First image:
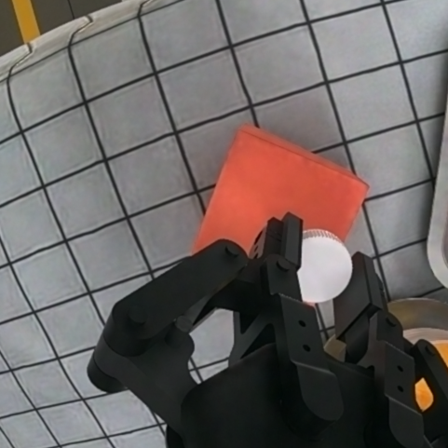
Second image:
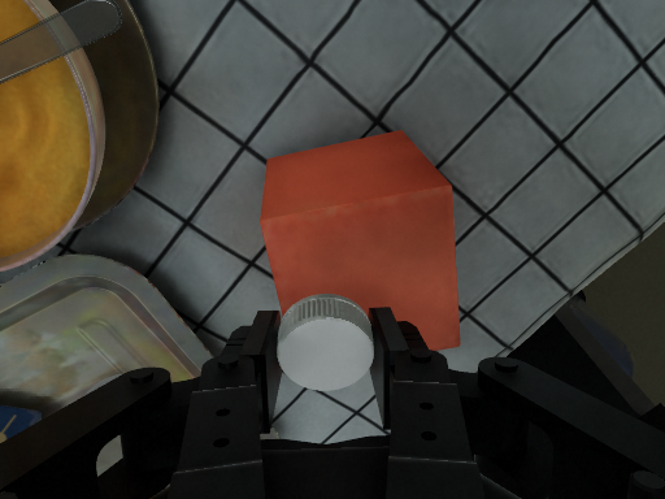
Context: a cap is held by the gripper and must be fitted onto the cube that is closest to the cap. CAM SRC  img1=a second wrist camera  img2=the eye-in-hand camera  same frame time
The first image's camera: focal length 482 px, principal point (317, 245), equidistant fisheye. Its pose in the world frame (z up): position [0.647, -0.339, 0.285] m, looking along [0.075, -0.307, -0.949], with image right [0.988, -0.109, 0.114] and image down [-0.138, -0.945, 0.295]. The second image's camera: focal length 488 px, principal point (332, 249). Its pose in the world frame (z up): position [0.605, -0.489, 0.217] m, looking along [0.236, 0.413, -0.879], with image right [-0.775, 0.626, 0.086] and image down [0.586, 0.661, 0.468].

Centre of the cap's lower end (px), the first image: (313, 261)
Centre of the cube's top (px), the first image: (275, 226)
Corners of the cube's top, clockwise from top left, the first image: (238, 128), (371, 185), (310, 314), (183, 266)
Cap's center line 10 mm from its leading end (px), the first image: (316, 269)
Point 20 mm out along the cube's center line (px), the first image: (277, 238)
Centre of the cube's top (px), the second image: (369, 289)
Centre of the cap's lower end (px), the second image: (325, 331)
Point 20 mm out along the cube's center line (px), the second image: (378, 321)
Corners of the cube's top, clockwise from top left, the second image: (257, 218), (456, 184), (461, 347), (296, 376)
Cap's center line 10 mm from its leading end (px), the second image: (325, 351)
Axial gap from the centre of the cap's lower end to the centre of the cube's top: 23.4 mm
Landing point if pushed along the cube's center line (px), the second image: (320, 291)
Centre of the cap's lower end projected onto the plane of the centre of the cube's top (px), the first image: (307, 245)

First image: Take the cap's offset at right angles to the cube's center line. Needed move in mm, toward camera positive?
12.4 mm

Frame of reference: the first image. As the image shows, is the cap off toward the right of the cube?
Yes

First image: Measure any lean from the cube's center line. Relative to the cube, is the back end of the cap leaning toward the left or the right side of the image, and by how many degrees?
Toward the right side, 2.5 degrees

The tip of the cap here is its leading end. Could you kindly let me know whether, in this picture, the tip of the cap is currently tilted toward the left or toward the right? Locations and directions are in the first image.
The tip is tilted toward the left.

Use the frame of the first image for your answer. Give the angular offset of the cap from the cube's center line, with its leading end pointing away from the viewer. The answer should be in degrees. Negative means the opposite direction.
-1.9

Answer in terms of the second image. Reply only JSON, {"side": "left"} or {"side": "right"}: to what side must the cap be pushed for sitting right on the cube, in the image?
{"side": "right"}

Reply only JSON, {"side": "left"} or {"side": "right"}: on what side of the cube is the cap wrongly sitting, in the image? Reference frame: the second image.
{"side": "left"}

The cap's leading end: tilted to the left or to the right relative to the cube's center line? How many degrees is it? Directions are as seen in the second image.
3.1° right

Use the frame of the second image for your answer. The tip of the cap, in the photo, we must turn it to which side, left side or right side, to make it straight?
left
